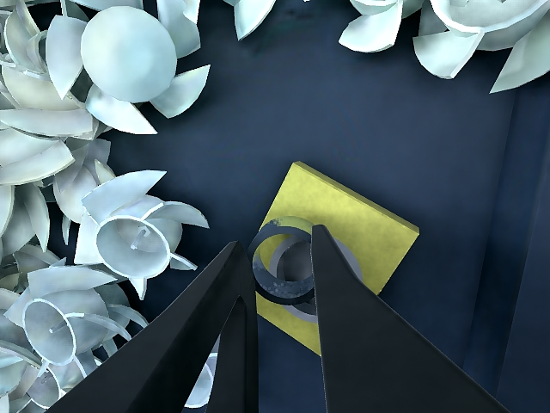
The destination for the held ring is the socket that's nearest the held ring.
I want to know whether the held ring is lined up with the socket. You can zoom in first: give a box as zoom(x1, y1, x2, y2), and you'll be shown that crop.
zoom(180, 120, 440, 380)
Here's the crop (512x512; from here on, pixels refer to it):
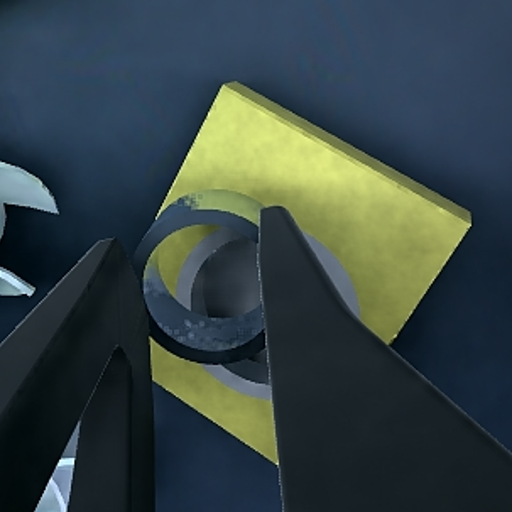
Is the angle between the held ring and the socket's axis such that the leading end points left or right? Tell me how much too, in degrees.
Left, 11°
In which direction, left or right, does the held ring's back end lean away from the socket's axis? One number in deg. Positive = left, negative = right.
-11
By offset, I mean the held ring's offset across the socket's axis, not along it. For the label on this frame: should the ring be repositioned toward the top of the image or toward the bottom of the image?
Bottom
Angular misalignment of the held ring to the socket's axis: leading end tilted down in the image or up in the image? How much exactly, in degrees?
Up, 2°
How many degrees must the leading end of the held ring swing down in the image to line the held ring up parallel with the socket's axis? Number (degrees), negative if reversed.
2
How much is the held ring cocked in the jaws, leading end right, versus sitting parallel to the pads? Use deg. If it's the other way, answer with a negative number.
2
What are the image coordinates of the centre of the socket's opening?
[263, 311]
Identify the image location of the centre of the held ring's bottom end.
[217, 261]
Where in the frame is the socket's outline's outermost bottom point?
[262, 384]
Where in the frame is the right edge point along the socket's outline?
[342, 322]
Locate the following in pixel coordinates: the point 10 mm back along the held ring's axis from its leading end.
[210, 285]
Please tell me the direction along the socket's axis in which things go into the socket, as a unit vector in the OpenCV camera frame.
[0.34, -0.18, 0.92]
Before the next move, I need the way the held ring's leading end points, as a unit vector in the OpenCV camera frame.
[0.15, -0.22, 0.96]
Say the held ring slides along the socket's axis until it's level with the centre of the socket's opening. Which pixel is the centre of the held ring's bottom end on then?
[225, 253]
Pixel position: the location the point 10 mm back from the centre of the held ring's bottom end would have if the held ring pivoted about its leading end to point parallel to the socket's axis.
[197, 282]
